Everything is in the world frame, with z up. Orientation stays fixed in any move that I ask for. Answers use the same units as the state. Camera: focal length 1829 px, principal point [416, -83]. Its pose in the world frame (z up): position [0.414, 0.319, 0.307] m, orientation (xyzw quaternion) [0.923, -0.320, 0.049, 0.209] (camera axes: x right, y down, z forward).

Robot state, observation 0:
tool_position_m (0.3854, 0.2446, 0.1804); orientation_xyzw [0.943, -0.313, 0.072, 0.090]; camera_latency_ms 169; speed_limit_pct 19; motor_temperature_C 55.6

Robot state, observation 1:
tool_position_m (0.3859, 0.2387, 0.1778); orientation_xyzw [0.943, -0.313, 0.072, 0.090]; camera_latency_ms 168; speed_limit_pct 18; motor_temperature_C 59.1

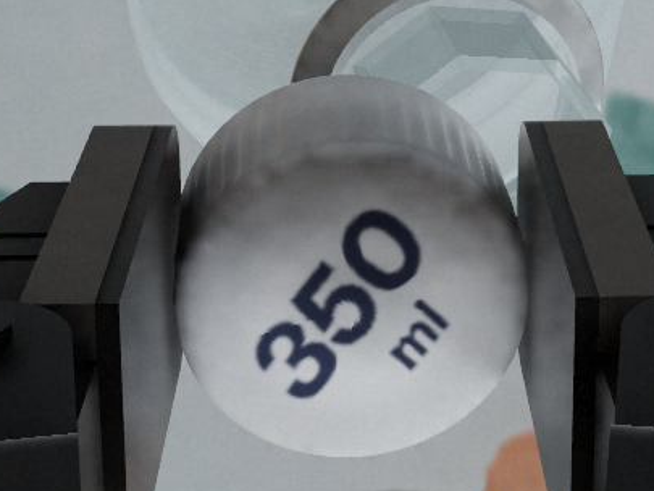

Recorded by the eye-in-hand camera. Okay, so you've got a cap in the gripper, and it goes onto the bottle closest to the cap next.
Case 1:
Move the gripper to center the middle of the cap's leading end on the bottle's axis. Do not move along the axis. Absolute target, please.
(0.3985, 0.2319, 0.1778)
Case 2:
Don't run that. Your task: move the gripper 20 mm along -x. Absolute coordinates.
(0.3659, 0.2387, 0.1778)
